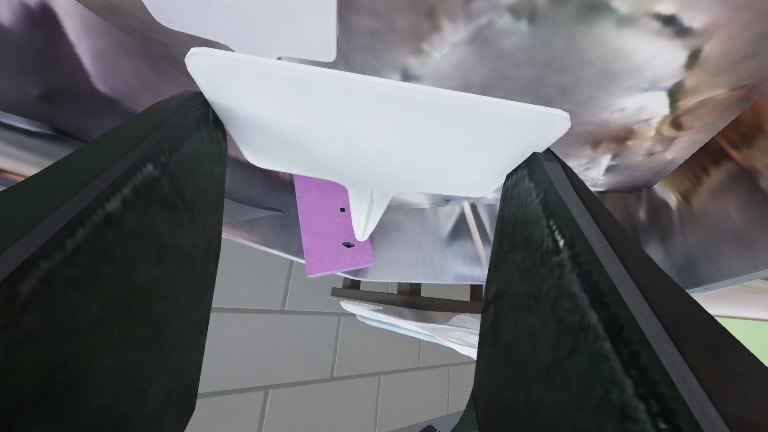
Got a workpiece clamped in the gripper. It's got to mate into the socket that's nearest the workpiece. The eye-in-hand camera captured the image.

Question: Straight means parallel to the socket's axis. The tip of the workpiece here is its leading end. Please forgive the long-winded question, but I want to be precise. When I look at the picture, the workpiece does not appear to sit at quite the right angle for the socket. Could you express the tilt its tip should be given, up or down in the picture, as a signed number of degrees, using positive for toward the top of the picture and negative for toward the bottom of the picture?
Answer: +4°
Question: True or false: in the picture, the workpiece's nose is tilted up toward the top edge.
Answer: False
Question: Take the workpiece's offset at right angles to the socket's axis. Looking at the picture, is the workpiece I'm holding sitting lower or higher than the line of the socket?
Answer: lower
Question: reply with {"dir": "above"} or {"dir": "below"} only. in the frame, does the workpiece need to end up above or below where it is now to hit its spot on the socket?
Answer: {"dir": "above"}
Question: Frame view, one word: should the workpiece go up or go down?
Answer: up
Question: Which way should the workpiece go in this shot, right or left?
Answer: It should go left.
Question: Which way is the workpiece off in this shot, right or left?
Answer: It's off to the right.
